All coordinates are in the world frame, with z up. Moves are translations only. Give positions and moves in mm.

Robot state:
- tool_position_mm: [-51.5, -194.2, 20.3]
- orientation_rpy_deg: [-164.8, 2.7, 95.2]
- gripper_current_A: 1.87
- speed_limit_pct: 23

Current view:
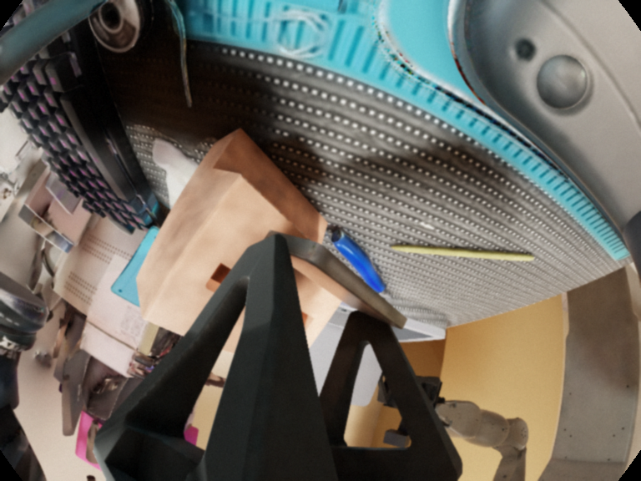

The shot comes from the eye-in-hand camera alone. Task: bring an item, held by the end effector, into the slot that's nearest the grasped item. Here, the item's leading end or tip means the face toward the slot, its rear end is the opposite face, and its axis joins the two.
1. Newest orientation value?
[-164.8, 2.7, 95.2]
